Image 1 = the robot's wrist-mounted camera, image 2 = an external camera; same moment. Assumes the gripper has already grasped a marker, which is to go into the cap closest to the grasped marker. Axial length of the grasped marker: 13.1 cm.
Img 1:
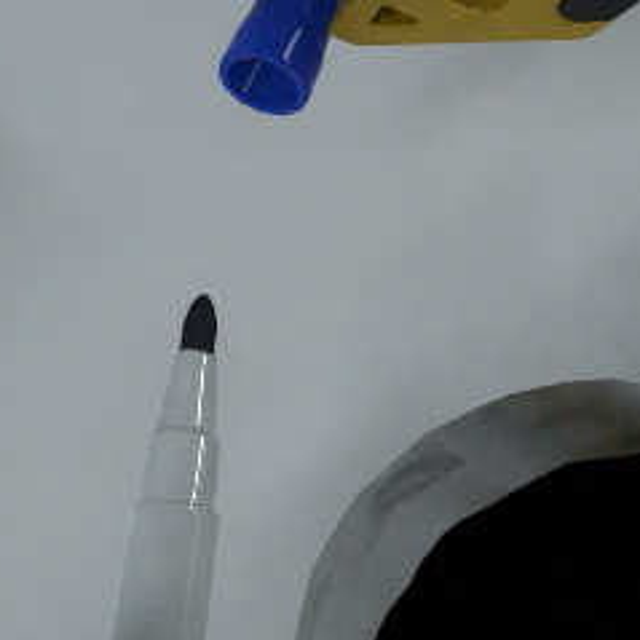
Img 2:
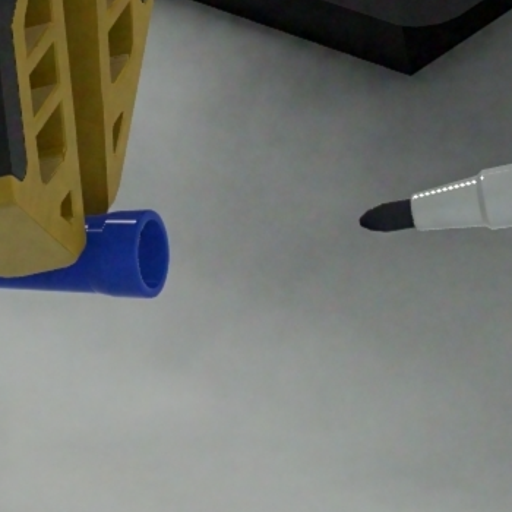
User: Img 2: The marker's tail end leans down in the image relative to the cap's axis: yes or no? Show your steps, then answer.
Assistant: Leading end at (359, 222)
20 mm back along its center line: (487, 199)
If it were straight, that would be at (483, 221)
The difference has a component of 21.6 px up in the image
At about 6.59 px/mm, that's 21.6 / 6.59 = 3.3 mm
Its tail end leans asin(3.3 / 20) = 9° that way, so its leading end points down in the image
Final answer: no
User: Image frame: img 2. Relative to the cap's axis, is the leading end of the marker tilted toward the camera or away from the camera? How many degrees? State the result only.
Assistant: 12° toward
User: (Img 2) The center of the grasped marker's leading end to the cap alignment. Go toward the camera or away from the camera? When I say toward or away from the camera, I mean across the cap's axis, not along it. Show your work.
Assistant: Img 2: leading end at (359, 222), cap at (152, 254)
Img 1: leading end at (204, 295), cap at (262, 85)
Let g be the gap along the axis, d the offset away from img 2's camera, and s the offset downward in img 2
s ≈ -4.7 mm
In img 2 it looks 31.7 mm out along the axis: 0.92 g + 0.4 d = 31.7
In img 1 it looks 4.5 mm across the axis (right is positive): 0.84 d - 0.54 s = 4.5
Solving: g = 33.4 mm, d = 2.3 mm
Final answer: toward
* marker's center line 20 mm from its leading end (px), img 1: (184, 439)
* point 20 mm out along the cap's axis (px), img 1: (208, 203)
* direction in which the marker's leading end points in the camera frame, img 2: [-0.97, 0.17, 0.16]
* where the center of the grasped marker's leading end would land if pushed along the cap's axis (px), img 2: (158, 223)
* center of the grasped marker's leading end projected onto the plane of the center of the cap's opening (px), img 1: (296, 88)
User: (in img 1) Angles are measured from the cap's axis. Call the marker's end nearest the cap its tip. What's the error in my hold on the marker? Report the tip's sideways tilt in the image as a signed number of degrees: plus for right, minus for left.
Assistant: -15°
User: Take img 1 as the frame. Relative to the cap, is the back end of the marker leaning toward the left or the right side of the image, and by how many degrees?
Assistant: Toward the right side, 15 degrees
